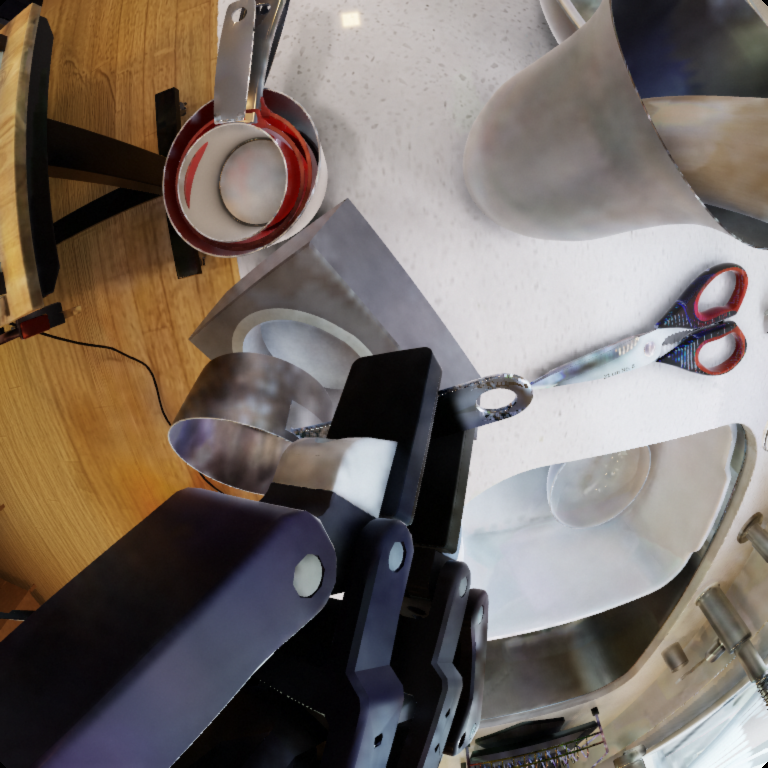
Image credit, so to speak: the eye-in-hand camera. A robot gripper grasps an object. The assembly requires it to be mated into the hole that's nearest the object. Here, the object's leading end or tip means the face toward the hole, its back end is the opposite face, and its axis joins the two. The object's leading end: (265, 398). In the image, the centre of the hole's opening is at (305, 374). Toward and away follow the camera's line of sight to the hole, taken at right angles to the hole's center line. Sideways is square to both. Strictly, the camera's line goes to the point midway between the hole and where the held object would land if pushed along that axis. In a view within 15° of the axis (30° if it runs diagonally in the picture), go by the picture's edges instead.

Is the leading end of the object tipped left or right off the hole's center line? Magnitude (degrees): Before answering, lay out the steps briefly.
Leading end at (265, 398)
20 mm back along its center line: (251, 445)
If it were straight, that would be at (242, 442)
The difference has a component of 9.1 px right
At about 2.91 px/mm, that's 9.1 / 2.91 = 3.1 mm
Its back end leans asin(3.1 / 20) = 9° that way, so its leading end points left
=> 9° left
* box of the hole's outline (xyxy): [243, 319, 372, 417]
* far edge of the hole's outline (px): (287, 405)
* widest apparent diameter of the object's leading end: 137 px
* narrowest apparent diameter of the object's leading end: 76 px
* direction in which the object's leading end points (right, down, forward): [0.07, -0.78, 0.62]
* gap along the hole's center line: 17.5 mm
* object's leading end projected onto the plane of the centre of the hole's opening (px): (283, 364)
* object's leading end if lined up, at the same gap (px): (288, 408)
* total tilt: 9°
